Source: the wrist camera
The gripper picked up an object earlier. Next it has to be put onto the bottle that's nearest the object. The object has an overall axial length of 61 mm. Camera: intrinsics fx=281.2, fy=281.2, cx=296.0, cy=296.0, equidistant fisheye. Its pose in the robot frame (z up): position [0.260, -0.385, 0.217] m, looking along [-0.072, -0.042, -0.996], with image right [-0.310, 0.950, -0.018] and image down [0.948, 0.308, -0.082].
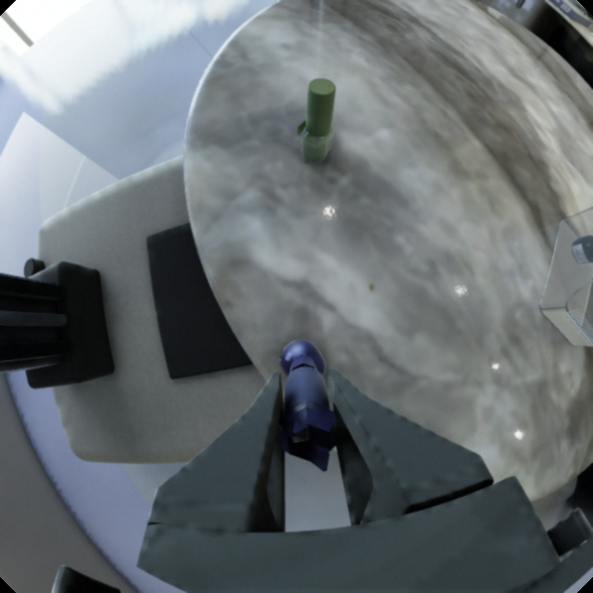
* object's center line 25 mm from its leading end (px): (306, 405)
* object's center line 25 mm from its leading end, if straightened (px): (306, 398)
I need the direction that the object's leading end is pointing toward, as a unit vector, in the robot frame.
[-0.14, -0.06, -0.99]
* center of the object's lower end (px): (305, 385)
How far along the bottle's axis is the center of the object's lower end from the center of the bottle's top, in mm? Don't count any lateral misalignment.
Hard to tell from nearly end-on: roughly 0 to 13 mm. A look from the side would help.
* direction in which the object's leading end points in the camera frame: [0.01, -0.06, 1.00]
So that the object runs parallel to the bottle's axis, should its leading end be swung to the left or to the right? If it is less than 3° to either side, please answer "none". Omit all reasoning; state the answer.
none
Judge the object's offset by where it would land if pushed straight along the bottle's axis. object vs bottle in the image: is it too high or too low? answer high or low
low
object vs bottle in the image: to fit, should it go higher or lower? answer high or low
high
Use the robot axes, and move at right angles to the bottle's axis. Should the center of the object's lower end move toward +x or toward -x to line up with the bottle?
-x
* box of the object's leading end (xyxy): [285, 366, 325, 402]
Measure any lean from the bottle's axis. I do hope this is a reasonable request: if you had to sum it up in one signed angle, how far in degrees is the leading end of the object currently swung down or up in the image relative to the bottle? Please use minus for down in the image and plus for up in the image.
+8°
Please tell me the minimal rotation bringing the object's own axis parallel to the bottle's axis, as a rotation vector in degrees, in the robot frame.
[3, -8, 0]
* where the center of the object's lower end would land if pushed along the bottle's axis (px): (305, 384)
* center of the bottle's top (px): (304, 378)
